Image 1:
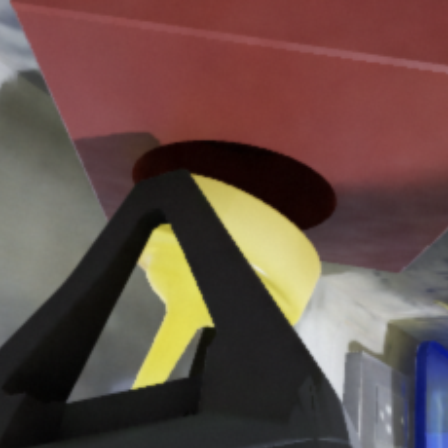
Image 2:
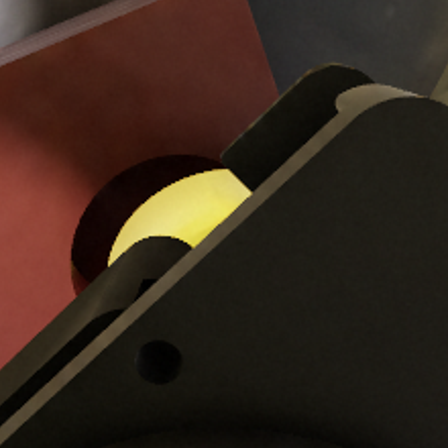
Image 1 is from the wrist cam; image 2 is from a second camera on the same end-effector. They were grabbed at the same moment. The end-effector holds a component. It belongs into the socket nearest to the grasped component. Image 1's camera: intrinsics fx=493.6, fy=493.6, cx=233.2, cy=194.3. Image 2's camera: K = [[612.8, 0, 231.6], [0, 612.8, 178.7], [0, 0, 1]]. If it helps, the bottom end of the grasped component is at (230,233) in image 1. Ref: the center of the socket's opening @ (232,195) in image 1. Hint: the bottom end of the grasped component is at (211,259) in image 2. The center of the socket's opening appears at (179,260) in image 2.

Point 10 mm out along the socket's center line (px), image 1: (227,226)
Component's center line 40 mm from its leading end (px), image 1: (161,358)
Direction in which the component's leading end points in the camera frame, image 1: [0.44, -0.76, 0.48]
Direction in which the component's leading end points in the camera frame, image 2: [-0.37, -0.55, 0.75]
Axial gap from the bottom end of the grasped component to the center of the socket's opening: 9.1 mm
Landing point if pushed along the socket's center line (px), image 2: (201,245)
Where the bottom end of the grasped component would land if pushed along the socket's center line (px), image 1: (235,206)

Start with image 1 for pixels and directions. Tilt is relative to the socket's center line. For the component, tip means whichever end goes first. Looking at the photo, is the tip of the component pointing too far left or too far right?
It's pointing too far right.

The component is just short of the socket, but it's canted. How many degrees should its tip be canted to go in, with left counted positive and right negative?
+18°

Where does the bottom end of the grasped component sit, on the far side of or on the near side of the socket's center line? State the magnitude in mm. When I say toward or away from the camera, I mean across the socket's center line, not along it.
Far side, 6.9 mm

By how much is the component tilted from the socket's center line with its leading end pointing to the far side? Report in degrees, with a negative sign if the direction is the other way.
+3

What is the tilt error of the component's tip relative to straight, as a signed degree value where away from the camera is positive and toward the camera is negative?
+3°

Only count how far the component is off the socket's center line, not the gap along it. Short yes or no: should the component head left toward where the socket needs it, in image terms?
Yes

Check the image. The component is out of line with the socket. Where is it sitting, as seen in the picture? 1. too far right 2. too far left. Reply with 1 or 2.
1

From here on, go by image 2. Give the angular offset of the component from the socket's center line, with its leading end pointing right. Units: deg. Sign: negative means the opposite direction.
-3

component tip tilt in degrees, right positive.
-3
